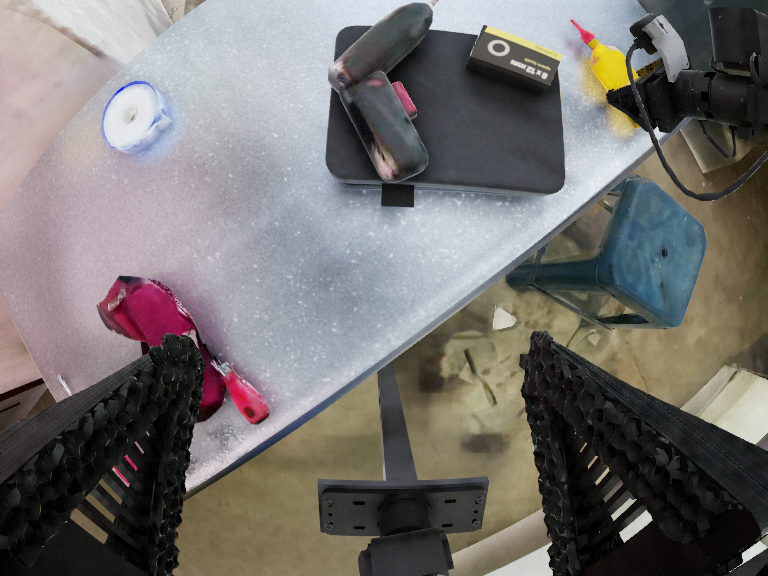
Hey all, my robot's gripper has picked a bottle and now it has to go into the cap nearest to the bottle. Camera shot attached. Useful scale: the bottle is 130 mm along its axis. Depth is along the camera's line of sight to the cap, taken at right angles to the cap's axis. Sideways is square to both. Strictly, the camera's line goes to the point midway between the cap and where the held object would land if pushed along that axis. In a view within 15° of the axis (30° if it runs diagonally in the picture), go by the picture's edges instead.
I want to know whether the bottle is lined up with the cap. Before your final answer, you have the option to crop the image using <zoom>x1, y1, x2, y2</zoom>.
<zoom>560, 0, 660, 100</zoom>
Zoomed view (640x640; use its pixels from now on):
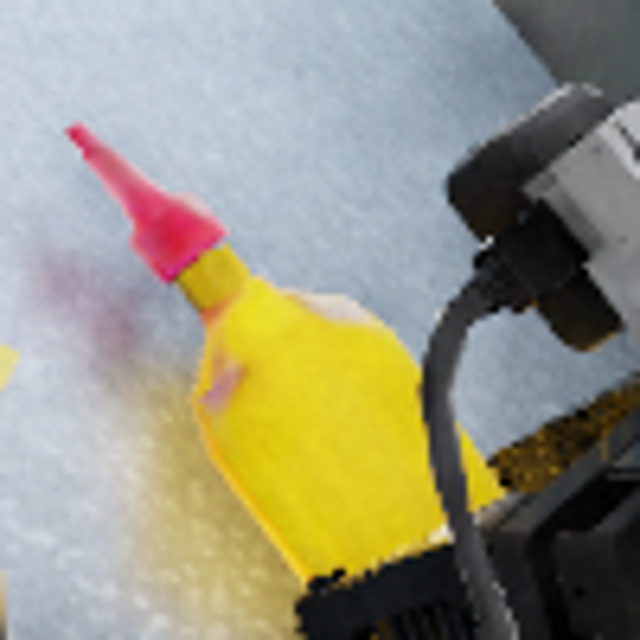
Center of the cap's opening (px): x=197, y=258
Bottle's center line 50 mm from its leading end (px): x=346, y=455
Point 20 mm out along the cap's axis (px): x=259, y=330
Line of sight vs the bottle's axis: 86°
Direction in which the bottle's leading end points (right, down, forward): [-0.61, -0.78, -0.11]
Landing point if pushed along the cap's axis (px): x=195, y=257
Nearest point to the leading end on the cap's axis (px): x=201, y=263

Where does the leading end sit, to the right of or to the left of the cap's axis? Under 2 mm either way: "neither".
neither

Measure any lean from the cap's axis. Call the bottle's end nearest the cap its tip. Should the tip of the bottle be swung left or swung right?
It should be swung left.

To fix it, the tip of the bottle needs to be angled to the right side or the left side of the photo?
It needs to be angled to the left side.
